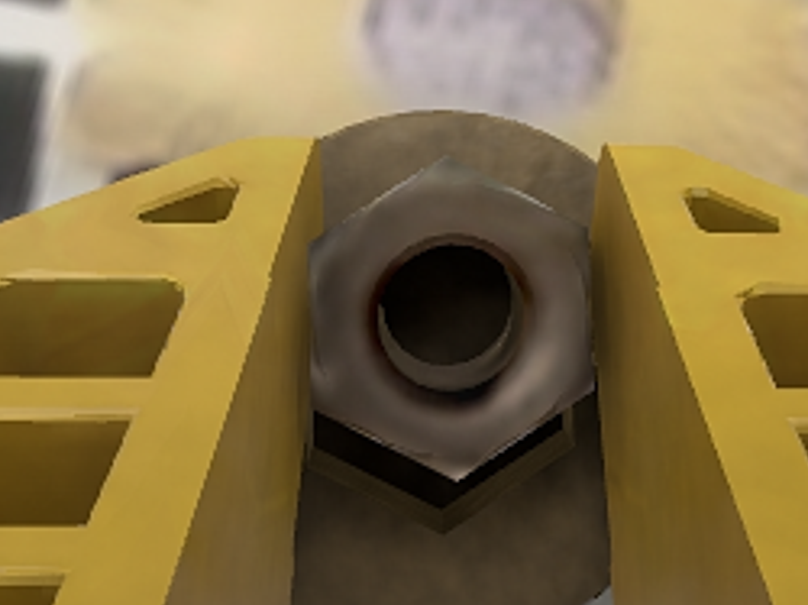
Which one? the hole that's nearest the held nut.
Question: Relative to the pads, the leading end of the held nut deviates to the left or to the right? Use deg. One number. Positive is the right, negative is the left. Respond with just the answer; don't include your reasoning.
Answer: -1
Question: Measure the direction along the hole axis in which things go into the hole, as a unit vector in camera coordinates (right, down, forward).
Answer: [-0.09, 0.09, 0.99]
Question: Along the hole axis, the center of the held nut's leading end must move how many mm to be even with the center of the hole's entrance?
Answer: Hard to tell from nearly end-on: probably 0 to 4 mm. A look from the side would help.
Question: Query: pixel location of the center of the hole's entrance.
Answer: (438, 380)
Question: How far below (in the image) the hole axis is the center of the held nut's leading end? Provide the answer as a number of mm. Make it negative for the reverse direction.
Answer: -5.8
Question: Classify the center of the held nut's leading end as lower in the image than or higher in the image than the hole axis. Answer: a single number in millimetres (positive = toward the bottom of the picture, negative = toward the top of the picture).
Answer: -5.8
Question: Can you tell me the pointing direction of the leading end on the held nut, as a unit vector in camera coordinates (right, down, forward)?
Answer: [-0.10, 0.10, 0.99]
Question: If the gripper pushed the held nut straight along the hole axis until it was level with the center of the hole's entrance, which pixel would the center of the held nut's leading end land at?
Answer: (447, 299)
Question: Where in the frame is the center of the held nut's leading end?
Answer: (447, 300)
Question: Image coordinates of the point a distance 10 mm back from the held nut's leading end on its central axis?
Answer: (450, 314)
